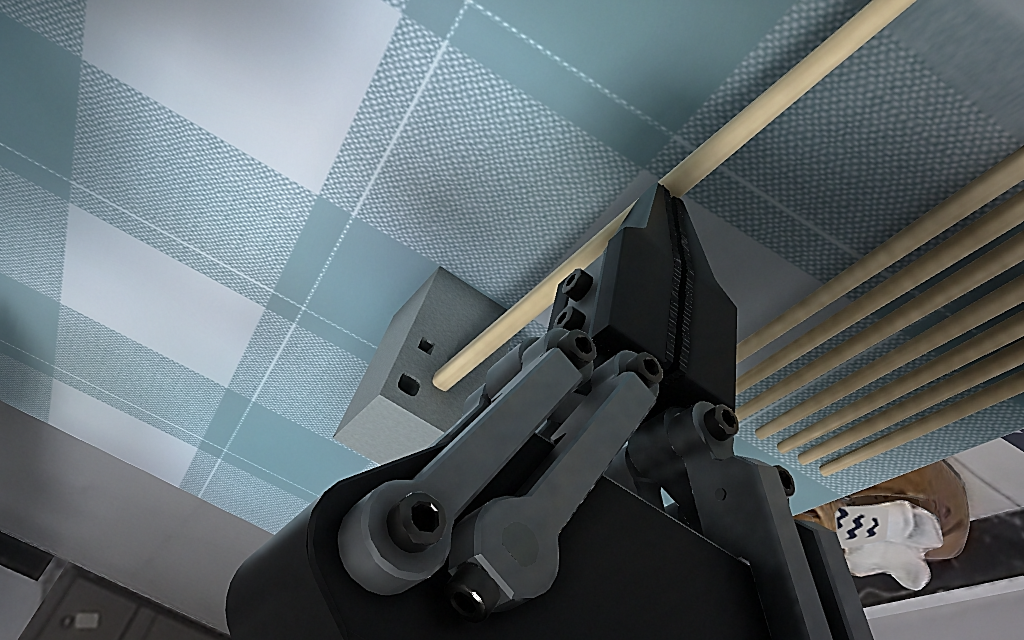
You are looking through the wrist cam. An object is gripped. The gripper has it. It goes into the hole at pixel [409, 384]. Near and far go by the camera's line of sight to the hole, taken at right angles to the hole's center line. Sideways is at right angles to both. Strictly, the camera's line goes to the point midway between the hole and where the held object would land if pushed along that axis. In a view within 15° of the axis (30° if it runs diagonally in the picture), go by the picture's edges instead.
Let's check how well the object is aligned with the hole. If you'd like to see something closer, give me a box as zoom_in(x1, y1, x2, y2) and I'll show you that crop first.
zoom_in(370, 300, 500, 430)
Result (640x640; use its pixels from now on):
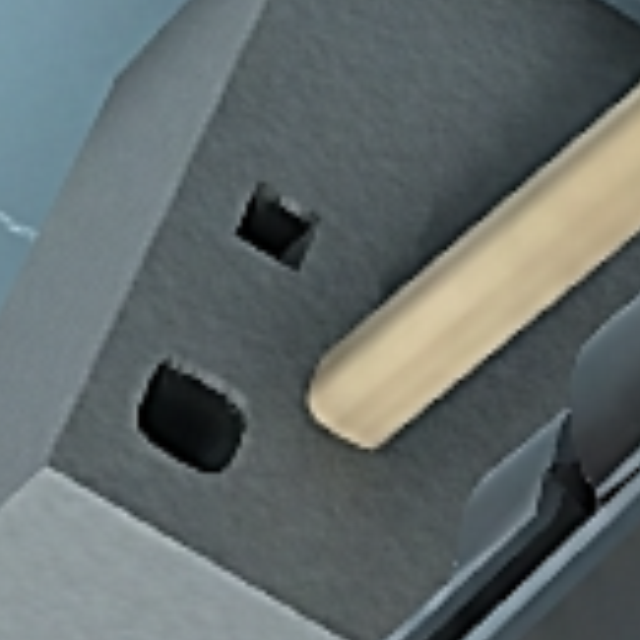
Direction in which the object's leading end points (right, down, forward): [-0.57, 0.48, 0.66]
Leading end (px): (347,403)
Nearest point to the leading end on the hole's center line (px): (203,406)
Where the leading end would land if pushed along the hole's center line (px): (337,412)
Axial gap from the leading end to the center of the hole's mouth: 1.4 mm
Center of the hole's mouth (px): (193,415)
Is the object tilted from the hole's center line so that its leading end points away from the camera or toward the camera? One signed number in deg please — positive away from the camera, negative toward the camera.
-6
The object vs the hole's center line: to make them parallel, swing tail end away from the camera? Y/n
No
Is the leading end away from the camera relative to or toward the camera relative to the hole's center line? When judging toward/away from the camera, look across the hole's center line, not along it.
Away
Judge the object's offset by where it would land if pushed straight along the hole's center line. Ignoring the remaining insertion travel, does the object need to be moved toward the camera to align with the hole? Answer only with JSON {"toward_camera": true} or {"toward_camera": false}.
{"toward_camera": true}
